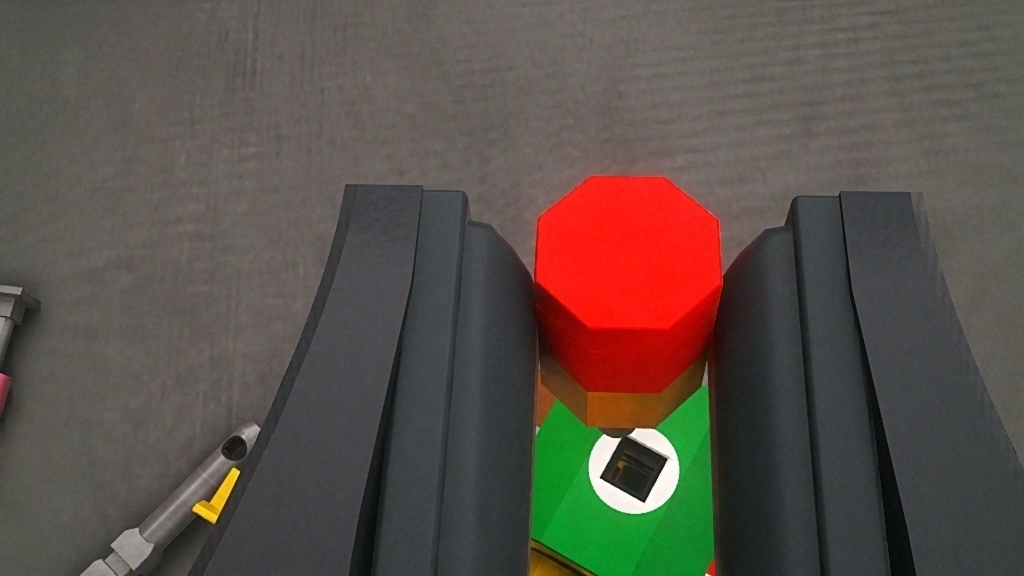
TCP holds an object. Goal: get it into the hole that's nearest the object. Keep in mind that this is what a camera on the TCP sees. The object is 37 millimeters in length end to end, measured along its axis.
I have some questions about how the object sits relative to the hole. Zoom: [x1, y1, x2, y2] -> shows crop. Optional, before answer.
[480, 260, 770, 550]
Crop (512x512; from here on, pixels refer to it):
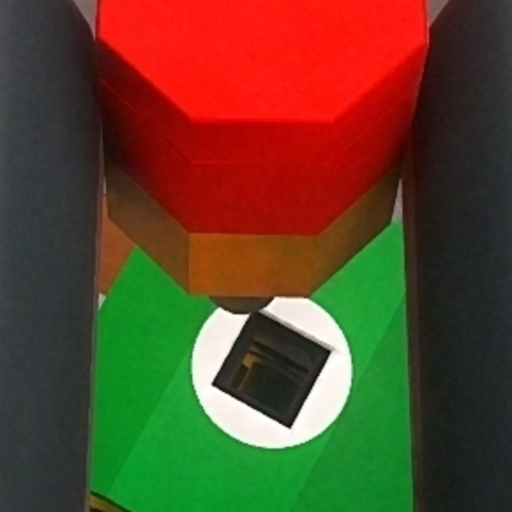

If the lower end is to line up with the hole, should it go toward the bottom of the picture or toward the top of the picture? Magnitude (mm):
2 mm up

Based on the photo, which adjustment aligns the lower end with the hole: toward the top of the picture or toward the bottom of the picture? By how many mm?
2 mm up

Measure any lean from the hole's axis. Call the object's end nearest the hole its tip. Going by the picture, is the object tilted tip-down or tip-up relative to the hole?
tip-down

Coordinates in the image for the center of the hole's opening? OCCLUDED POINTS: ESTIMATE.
[272, 367]

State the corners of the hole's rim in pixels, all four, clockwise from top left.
[255, 312], [327, 352], [288, 423], [216, 382]

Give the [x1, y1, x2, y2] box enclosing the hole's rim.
[216, 312, 327, 423]

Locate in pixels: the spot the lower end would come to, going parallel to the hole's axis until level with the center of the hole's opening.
[229, 388]
